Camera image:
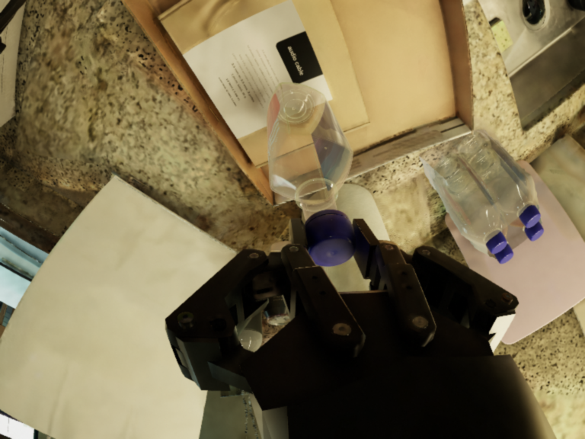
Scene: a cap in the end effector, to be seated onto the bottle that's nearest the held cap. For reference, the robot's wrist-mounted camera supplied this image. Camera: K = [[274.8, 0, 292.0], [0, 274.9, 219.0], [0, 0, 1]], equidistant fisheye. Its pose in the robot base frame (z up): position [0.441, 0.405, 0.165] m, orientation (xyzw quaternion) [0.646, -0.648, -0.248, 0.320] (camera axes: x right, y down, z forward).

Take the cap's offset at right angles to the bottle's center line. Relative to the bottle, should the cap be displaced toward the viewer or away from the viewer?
Away from the viewer
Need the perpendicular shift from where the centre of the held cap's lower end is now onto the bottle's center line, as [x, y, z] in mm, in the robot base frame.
[-5.3, 0.8, 0.0]
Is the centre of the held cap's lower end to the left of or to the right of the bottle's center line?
Right
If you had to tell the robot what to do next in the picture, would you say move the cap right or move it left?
I'd say move it left.
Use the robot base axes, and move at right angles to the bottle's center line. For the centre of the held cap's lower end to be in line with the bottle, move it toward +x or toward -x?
-x
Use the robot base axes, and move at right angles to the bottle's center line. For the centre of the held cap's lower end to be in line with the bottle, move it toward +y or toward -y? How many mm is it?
1 mm +y
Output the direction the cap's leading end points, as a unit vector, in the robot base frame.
[-0.06, -0.05, -1.00]
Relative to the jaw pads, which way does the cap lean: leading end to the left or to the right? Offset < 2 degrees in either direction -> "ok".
ok
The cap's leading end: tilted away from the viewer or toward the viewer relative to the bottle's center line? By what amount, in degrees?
4 degrees away
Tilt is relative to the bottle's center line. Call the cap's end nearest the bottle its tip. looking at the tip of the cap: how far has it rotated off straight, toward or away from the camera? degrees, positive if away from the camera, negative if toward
+4°
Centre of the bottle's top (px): (320, 214)
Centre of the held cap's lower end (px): (327, 226)
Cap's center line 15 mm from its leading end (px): (330, 244)
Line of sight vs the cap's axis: 46 degrees
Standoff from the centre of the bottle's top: 15 mm
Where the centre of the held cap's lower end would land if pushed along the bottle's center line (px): (323, 208)
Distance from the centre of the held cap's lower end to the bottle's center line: 5 mm
